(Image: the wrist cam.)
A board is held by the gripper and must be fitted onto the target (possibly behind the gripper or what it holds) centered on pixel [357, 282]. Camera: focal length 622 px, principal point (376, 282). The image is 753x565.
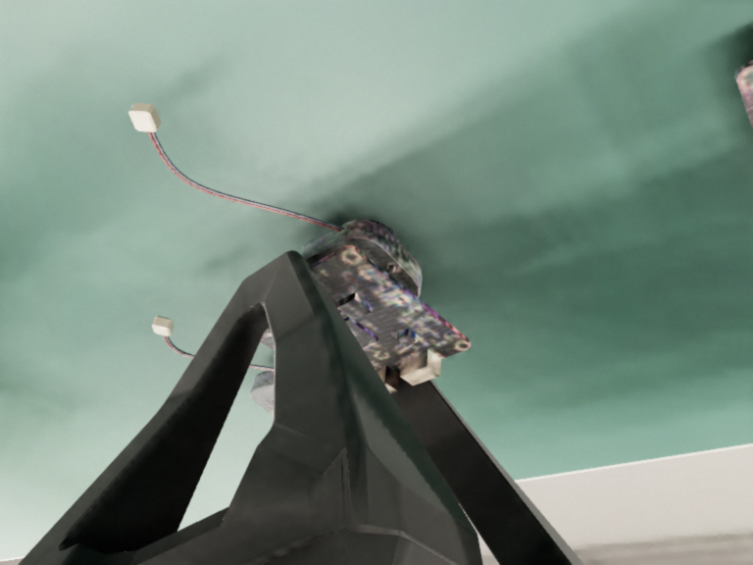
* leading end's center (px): (348, 325)
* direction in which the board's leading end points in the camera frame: [0.10, -0.76, 0.64]
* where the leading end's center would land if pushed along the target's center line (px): (357, 283)

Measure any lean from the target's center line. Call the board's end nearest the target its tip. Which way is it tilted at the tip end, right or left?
left

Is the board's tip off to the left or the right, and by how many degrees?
The left, 2°

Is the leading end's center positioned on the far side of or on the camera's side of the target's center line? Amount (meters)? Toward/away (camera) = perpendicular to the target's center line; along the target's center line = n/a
far side, 0.0004 m

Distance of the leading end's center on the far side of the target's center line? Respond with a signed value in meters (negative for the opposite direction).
0.0004
